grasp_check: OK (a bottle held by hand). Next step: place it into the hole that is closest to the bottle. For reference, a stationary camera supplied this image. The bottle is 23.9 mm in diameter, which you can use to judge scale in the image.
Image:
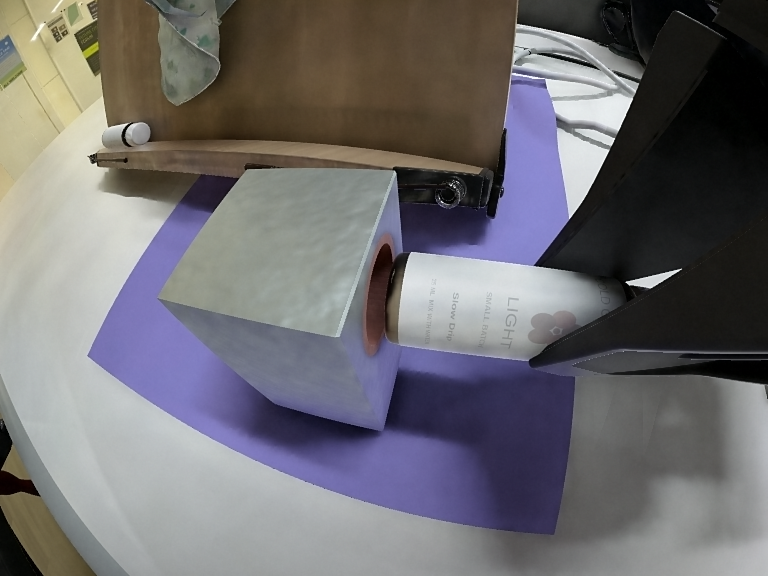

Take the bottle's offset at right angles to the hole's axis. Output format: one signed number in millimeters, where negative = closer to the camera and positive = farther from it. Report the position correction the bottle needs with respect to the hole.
-5.3

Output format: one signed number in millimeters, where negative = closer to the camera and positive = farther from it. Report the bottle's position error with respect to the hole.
5.3
